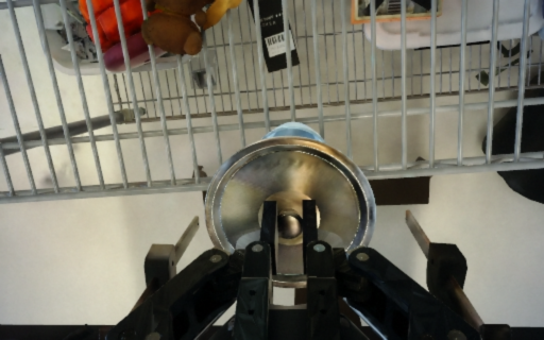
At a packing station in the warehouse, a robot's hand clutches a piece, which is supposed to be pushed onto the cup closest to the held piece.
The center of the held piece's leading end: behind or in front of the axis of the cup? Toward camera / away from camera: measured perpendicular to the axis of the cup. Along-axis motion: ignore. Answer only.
Behind
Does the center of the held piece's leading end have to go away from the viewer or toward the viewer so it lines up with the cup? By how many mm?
27 mm toward
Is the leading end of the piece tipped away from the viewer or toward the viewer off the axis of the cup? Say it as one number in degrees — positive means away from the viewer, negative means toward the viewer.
-5
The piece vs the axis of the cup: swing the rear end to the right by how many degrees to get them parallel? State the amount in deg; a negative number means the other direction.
-1
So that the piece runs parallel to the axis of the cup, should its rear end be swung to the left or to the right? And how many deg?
1° left
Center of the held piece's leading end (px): (289, 215)
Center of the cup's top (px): (292, 168)
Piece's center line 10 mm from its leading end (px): (288, 223)
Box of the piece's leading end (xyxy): [217, 146, 362, 275]
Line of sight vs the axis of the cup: 15°
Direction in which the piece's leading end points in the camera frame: [0.06, -0.35, 0.93]
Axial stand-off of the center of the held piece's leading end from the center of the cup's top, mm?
Unclear when looking along the axis: roughly 4 to 27 mm. A look from the side would settle it.
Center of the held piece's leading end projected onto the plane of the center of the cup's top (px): (289, 211)
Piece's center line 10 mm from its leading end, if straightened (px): (288, 222)
